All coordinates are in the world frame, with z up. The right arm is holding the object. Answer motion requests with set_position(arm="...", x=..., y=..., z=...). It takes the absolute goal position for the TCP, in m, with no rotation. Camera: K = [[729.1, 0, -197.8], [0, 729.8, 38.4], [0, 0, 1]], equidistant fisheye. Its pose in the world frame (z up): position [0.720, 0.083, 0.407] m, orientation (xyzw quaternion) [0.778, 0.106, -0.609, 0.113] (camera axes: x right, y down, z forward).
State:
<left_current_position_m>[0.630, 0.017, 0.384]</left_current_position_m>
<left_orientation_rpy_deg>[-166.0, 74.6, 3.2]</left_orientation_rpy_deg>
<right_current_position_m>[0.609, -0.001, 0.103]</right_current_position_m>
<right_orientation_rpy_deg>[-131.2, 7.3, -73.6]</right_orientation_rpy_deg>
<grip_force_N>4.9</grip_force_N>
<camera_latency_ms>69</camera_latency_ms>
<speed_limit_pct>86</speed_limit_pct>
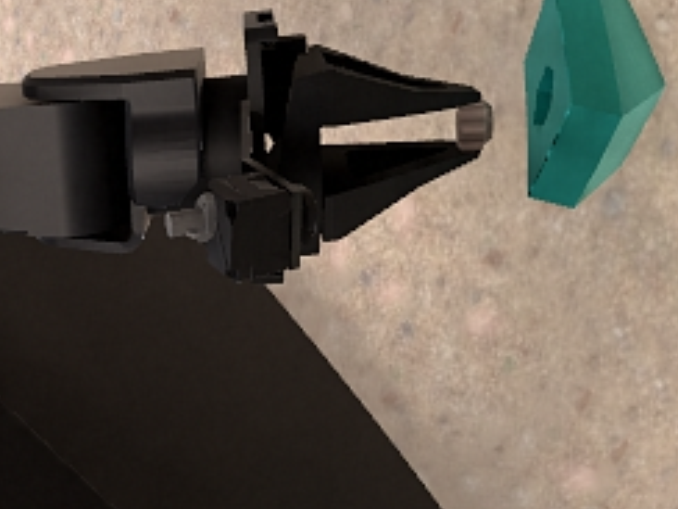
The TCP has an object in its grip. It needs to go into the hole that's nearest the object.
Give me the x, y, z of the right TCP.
[0.609, -0.001, 0.103]
